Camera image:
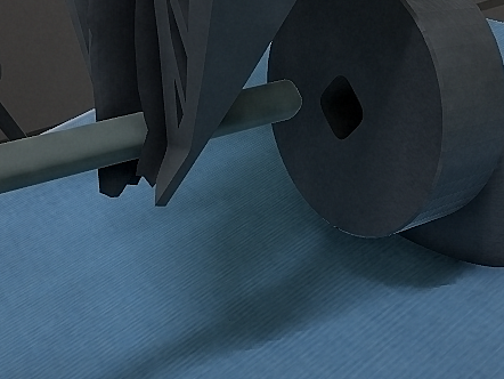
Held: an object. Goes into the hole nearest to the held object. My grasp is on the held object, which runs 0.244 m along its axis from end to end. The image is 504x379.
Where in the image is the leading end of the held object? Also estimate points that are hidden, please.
[292, 98]
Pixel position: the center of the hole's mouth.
[340, 107]
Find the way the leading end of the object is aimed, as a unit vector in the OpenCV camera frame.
[0.80, -0.25, 0.54]
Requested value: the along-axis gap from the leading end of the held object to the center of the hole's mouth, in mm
13.6 mm
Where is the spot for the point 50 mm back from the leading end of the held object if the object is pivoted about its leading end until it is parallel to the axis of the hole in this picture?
[38, 142]
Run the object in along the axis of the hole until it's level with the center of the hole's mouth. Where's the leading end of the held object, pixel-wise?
[344, 88]
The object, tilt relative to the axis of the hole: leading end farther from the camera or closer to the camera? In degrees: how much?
Farther, 1 deg
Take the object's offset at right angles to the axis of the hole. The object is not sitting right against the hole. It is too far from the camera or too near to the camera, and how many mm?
Too near to the camera, by 2.3 mm.
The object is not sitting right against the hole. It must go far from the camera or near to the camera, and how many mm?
Far from the camera, by 2.3 mm.
